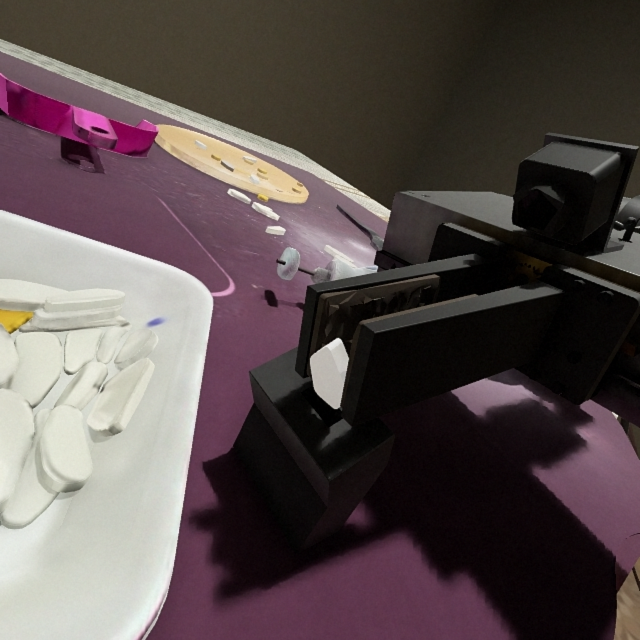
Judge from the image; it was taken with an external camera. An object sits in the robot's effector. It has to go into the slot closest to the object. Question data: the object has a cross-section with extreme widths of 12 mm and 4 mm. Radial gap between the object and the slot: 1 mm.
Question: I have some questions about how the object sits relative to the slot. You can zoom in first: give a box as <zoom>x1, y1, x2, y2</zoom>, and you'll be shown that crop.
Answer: <zoom>290, 300, 430, 440</zoom>
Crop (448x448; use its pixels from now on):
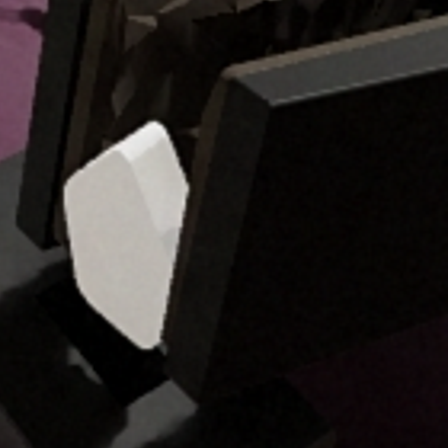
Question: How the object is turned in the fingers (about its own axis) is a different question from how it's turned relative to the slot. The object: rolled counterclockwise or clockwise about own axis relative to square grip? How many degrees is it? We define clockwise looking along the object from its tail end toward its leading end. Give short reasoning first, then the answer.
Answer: Across its leading end, its midline runs from (95, 283) to (169, 343)
Square in the fingers, that would run from (101, 279) to (163, 347)
So it's rolled about 9° counterclockwise
Final answer: Counterclockwise, 9 degrees
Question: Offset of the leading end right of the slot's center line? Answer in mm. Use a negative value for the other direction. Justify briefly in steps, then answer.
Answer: Leading end at (131, 312), slot at (105, 333)
Gap along the axis ≈ 6.9 mm
Pushed straight in, it lands at (128, 358)
Its miss has a component of 24.6 px right
Scale that way ≈ 11.31 px/mm
Offset = 24.6 / 11.31 = 2.2 mm
Final answer: 2.2
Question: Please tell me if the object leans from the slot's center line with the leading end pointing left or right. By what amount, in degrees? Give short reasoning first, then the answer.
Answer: Leading end at (131, 312)
20 mm back along its center line: (137, 148)
If it were straight, that would be at (139, 154)
The difference has a component of 2.8 px left
At about 13.6 px/mm, that's 2.8 / 13.6 = 0.2 mm
Its tail end leans asin(0.2 / 20) = 1° that way, so its leading end points right
Final answer: Right, 1 degree
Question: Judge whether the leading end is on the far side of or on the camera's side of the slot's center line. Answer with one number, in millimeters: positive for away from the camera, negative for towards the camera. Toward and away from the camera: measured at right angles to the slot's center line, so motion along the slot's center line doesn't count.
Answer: -2.4
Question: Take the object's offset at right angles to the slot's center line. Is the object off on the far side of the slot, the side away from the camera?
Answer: No
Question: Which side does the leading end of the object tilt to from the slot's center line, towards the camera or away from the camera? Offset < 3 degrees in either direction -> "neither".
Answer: neither
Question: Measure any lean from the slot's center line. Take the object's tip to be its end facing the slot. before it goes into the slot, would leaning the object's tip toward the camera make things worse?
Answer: yes
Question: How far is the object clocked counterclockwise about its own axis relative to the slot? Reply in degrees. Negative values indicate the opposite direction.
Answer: 10
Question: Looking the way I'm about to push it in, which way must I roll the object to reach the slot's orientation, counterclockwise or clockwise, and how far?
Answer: Clockwise, 10°.
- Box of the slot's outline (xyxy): [33, 265, 180, 408]
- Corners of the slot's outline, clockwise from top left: (33, 295), (88, 265), (180, 373), (124, 408)
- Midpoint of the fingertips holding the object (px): (134, 172)
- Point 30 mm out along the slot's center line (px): (112, 100)
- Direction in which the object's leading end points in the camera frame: [0.00, 0.73, 0.68]
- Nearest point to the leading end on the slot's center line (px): (106, 287)
